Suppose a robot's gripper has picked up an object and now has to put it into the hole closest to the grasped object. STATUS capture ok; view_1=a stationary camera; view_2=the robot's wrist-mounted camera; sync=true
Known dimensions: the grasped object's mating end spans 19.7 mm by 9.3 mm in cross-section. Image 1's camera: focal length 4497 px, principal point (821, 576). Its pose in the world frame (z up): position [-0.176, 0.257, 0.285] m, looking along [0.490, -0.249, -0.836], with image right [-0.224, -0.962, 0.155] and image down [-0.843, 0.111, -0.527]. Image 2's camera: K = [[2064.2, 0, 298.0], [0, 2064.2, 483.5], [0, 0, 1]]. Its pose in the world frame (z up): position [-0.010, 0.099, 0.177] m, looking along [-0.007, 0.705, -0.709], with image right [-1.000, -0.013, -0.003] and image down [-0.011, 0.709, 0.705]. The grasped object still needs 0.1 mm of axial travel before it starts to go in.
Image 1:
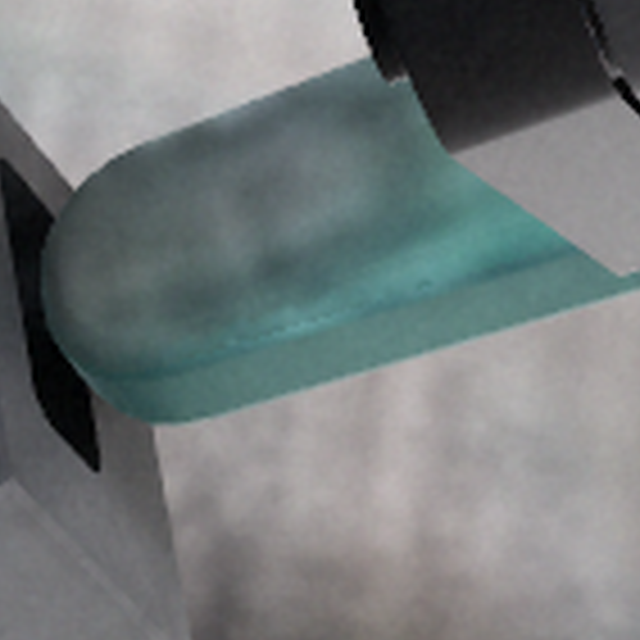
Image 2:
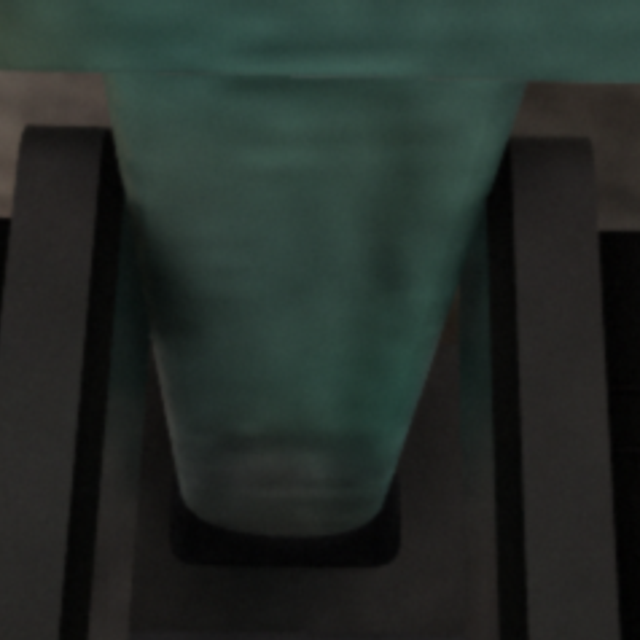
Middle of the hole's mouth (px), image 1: (49, 314)
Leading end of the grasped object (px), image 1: (61, 324)
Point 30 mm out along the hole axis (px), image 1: (484, 155)
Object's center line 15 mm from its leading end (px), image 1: (277, 249)
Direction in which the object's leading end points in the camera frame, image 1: [-0.94, 0.31, 0.14]
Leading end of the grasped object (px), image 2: (284, 493)
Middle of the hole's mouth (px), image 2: (285, 511)
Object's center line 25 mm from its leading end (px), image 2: (291, 387)
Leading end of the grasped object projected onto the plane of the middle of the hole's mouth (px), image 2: (284, 493)
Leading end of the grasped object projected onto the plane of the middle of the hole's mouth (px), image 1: (60, 325)

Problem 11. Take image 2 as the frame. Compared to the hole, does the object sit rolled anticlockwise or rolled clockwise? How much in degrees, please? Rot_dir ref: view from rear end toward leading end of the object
1 degree clockwise

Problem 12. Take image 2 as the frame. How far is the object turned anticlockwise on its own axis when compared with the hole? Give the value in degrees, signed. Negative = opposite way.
-1

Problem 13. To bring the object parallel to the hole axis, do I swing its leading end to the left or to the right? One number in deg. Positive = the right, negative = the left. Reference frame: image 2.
1

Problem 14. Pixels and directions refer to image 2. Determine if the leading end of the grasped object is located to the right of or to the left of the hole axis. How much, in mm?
0.1 mm left

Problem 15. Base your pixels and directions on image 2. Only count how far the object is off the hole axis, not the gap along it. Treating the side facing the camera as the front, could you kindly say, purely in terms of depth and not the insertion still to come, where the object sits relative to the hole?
Behind it

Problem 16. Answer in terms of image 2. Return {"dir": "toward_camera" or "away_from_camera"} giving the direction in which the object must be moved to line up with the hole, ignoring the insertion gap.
{"dir": "toward_camera"}

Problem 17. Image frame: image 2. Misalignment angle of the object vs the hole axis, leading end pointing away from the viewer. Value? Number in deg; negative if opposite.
0

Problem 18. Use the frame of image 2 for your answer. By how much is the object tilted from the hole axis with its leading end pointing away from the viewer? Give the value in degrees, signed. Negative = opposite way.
0
